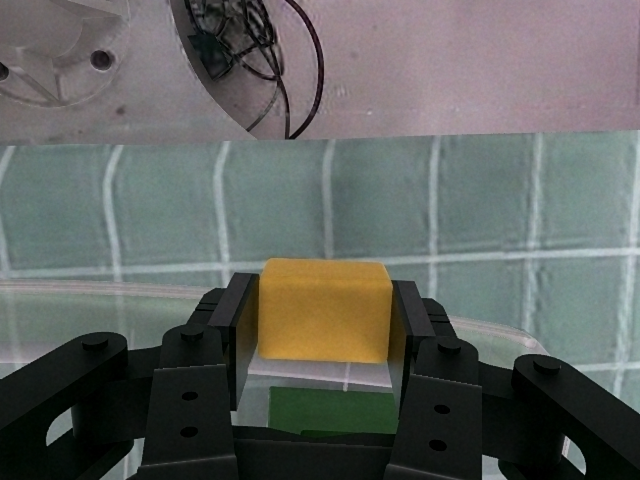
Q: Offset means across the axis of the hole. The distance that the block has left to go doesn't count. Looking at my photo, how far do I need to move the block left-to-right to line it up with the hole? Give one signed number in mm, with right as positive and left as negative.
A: +15.2 mm
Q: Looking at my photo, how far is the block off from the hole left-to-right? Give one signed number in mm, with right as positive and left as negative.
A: -15.2 mm
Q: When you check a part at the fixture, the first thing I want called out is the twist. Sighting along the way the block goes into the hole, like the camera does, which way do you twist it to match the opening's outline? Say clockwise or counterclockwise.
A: counterclockwise
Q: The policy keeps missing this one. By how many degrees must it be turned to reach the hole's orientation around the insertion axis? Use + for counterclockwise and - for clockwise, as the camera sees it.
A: 4°
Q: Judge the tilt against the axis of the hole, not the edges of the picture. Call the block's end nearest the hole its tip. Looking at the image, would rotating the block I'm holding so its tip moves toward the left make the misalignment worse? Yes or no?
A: No
